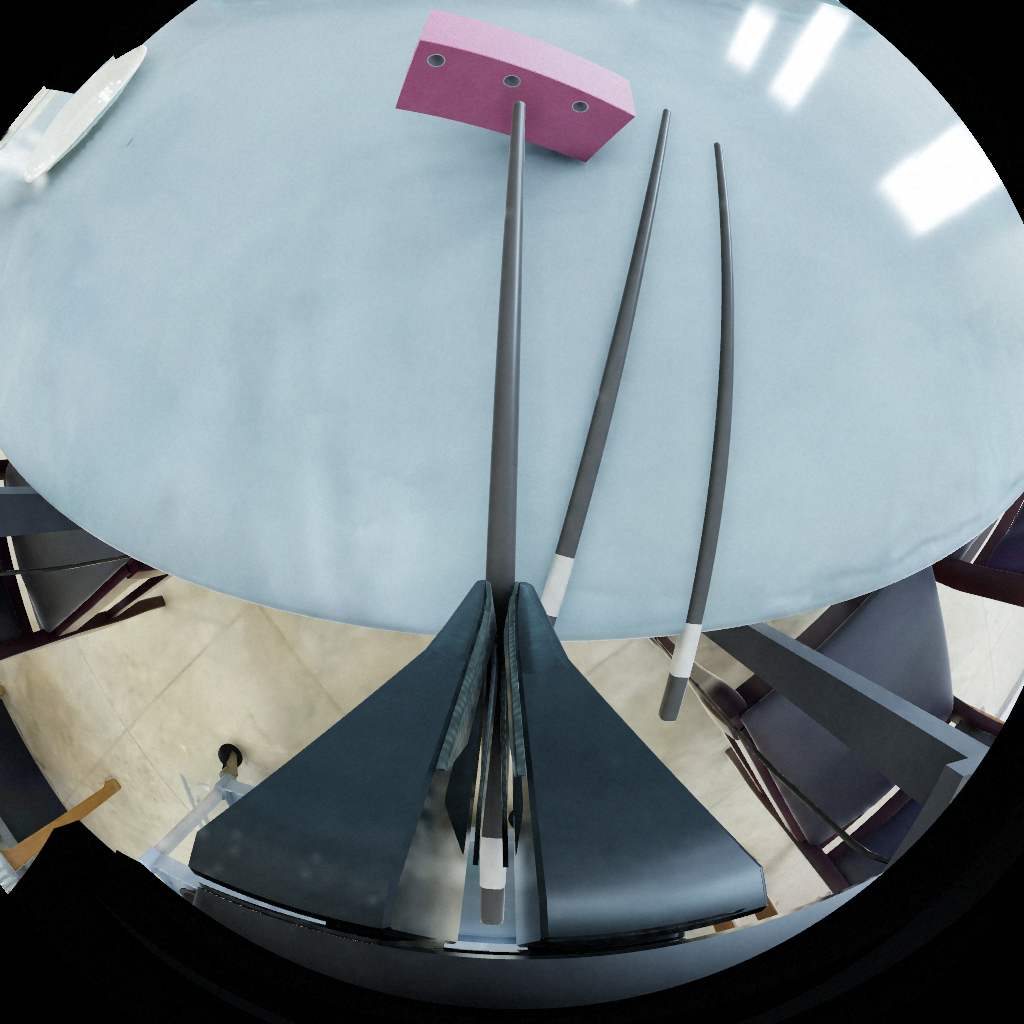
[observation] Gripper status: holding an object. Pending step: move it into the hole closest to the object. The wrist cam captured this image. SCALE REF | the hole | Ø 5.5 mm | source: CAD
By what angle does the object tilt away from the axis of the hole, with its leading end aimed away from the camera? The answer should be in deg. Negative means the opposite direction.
4

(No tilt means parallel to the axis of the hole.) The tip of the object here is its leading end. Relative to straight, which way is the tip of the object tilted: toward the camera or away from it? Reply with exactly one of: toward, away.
away

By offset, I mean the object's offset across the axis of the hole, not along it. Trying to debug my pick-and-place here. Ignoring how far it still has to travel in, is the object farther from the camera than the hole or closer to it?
Farther

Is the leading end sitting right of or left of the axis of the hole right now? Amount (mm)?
right, 3 mm
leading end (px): (519, 103)
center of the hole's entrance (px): (511, 81)
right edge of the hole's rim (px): (519, 81)
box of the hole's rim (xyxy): [504, 75, 519, 86]
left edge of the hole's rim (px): (504, 80)
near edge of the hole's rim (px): (512, 75)
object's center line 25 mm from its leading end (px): (517, 142)
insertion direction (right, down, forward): [0.03, -1.00, -0.04]
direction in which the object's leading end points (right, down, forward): [0.03, -1.00, 0.03]
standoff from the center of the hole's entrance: 12 mm
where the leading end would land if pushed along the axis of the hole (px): (519, 86)
